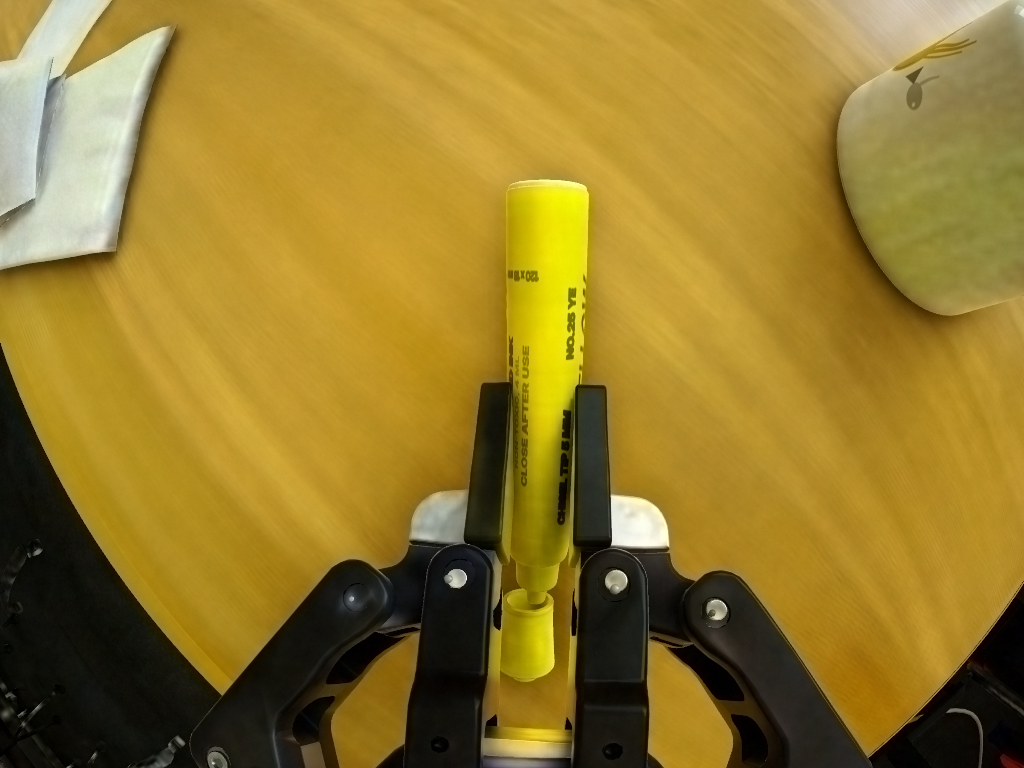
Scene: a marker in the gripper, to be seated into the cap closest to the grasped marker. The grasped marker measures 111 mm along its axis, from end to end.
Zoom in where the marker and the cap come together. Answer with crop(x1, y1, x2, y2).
crop(420, 520, 600, 700)
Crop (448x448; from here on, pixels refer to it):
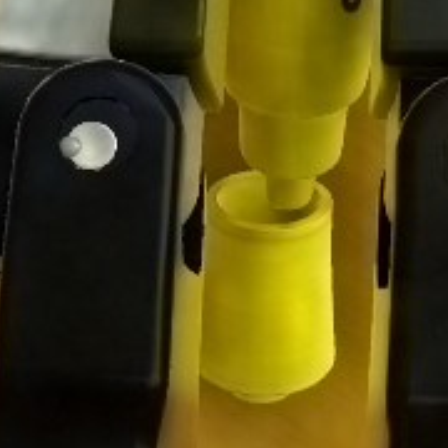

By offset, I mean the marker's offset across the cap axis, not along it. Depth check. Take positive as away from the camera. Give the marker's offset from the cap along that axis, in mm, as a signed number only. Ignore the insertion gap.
-5.2

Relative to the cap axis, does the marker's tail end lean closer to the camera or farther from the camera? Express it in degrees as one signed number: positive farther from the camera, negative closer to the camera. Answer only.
-10.8

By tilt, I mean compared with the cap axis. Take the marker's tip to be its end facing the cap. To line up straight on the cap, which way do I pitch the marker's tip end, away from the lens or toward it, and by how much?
Toward the lens, 10.8°
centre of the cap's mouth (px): [269, 198]
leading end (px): [288, 208]
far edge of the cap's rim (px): [270, 174]
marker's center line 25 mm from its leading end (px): [296, 32]
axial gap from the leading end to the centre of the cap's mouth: 1.7 mm
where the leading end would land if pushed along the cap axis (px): [287, 220]
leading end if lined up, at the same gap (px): [269, 186]
